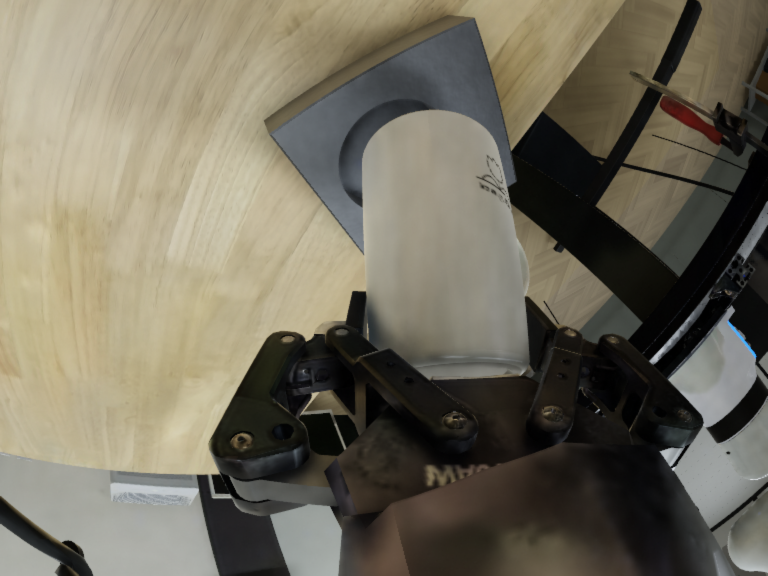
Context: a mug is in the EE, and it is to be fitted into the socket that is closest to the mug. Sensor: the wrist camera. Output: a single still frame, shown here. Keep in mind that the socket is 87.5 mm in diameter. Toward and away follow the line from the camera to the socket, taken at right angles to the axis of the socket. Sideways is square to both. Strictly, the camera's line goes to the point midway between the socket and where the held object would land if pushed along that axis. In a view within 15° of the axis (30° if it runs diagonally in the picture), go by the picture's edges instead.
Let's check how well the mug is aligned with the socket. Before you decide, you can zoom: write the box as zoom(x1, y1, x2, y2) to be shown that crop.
zoom(230, 0, 700, 470)
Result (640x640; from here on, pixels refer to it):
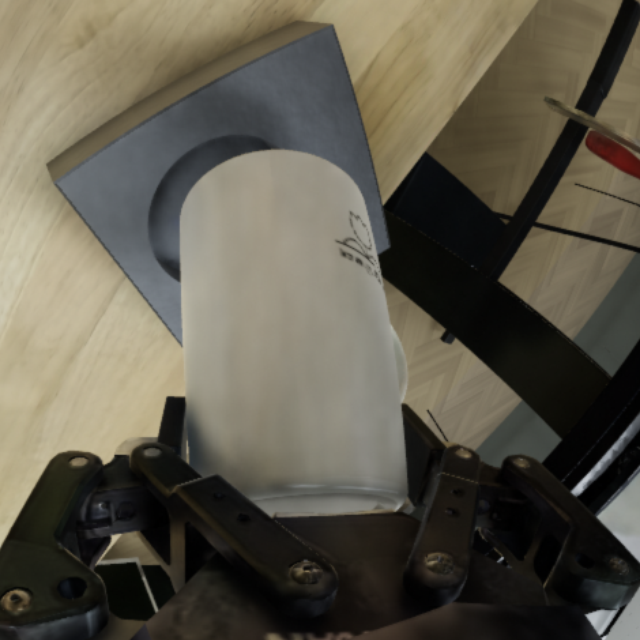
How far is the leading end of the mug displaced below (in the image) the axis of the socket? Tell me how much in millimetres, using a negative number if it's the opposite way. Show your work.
Leading end at [273, 224], socket at [230, 216]
Gap along the axis ≈ 33.4 mm
Pushed straight in, it lands at [240, 198]
Its miss has a component of 20.6 px up in the image
Scale that way ≈ 1.94 px/mm
Offset = 20.6 / 1.94 = 10.6 mm
Final answer: -10.6
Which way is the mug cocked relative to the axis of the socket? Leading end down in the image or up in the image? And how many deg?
28° up
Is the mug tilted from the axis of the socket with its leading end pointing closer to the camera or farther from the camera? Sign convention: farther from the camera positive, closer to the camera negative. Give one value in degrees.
4
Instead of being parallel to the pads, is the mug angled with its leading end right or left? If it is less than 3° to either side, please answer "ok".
ok
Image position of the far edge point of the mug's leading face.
[321, 272]
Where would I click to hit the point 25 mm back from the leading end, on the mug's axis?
[278, 265]
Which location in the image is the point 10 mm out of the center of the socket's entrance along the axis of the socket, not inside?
[238, 224]
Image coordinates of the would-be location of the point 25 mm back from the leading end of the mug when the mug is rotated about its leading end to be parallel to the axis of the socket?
[303, 249]
